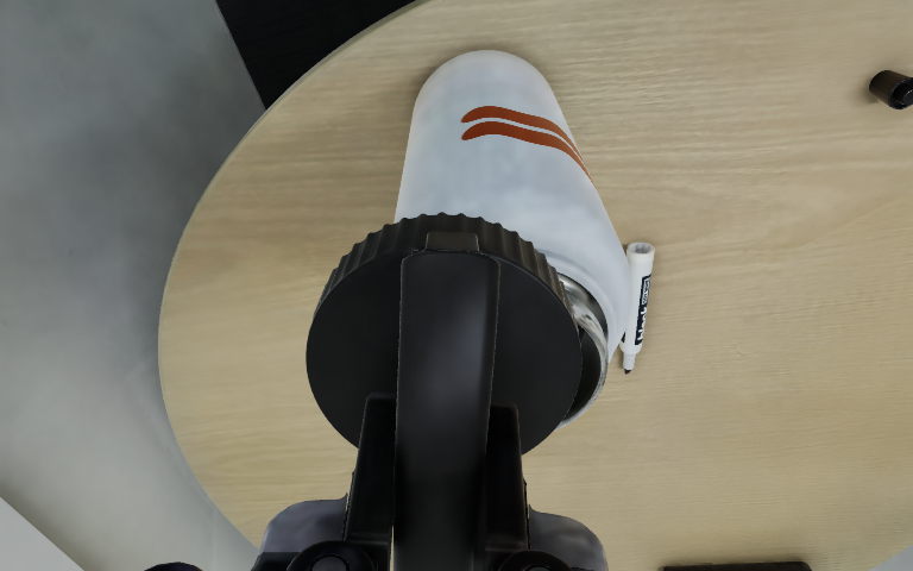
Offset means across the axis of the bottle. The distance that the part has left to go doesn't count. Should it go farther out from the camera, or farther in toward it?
Farther out from the camera, 27.8 mm.
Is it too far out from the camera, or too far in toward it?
Too far in toward the camera, 27.8 mm.
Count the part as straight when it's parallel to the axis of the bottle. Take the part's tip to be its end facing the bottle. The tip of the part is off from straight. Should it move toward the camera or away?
toward
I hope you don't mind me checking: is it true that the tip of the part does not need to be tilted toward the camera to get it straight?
No
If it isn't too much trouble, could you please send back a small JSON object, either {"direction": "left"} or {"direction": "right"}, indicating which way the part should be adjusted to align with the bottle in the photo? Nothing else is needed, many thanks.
{"direction": "right"}
